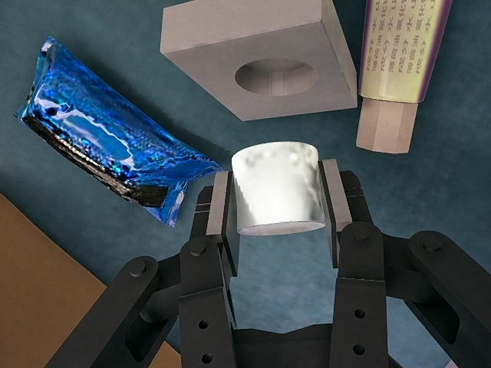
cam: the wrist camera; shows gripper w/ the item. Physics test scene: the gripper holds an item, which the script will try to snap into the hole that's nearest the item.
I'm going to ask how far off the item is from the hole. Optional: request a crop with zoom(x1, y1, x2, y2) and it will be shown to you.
zoom(120, 0, 400, 280)
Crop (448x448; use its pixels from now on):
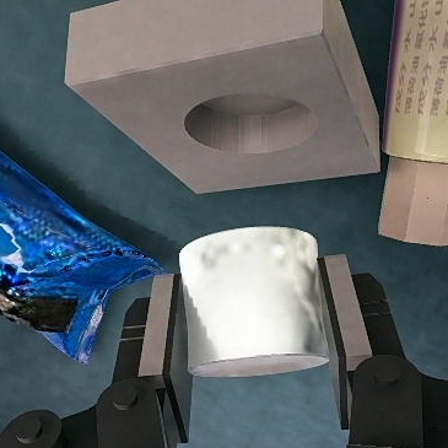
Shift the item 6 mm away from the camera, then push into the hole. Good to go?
Not yet. Swing the item's tail end 6.4 degrees left and 2.3 degrees away from the camera, pivoting on its leading end. Then make that move, and slide it straight in.
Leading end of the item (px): [247, 249]
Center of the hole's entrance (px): [250, 126]
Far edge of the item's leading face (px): [247, 268]
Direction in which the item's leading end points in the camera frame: [-0.07, -0.97, 0.24]
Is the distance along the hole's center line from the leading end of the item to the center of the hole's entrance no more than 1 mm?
No
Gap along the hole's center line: 36 mm
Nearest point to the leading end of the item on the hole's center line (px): [247, 256]
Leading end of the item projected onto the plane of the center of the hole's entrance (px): [250, 115]
